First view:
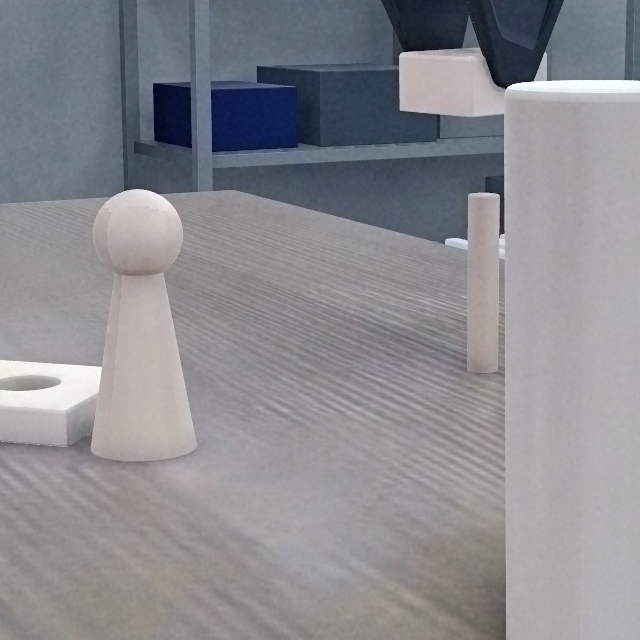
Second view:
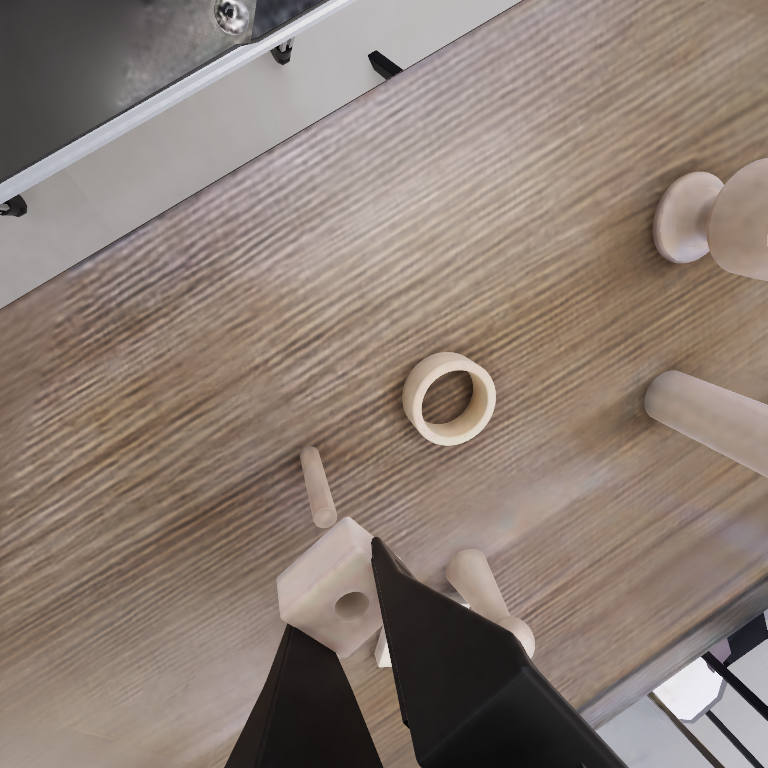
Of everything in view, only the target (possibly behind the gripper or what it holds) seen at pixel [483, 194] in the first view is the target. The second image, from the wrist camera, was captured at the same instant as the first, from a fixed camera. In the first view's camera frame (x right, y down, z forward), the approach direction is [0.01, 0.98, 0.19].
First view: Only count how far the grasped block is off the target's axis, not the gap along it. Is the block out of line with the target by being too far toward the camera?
Yes

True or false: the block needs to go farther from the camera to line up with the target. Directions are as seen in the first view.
True

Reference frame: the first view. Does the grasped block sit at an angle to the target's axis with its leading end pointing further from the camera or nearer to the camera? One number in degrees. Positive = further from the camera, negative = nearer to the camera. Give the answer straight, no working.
1

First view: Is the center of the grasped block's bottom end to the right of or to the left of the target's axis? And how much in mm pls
3 mm left

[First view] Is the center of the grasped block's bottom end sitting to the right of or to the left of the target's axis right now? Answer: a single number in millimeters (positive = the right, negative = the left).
-3

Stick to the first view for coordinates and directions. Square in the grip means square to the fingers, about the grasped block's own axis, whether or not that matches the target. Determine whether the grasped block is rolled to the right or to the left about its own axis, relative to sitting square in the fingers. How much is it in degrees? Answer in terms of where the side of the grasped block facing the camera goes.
1° right

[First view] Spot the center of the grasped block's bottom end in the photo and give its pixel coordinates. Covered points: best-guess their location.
[473, 110]

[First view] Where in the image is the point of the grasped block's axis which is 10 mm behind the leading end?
[473, 73]

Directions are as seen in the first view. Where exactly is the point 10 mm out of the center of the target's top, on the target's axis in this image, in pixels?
[484, 157]

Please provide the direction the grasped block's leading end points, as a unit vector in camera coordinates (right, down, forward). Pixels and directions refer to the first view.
[0.02, 0.98, 0.22]

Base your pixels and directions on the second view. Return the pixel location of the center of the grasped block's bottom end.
[340, 569]

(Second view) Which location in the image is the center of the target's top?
[325, 518]

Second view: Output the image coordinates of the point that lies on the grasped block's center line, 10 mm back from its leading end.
[347, 592]

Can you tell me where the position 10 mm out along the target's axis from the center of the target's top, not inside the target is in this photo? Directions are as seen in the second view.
[329, 535]

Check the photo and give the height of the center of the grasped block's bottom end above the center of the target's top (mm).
23

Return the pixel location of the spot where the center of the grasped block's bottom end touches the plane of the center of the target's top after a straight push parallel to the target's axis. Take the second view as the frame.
[329, 525]

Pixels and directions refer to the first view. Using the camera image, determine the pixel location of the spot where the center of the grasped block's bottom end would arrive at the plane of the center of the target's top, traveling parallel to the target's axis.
[472, 194]
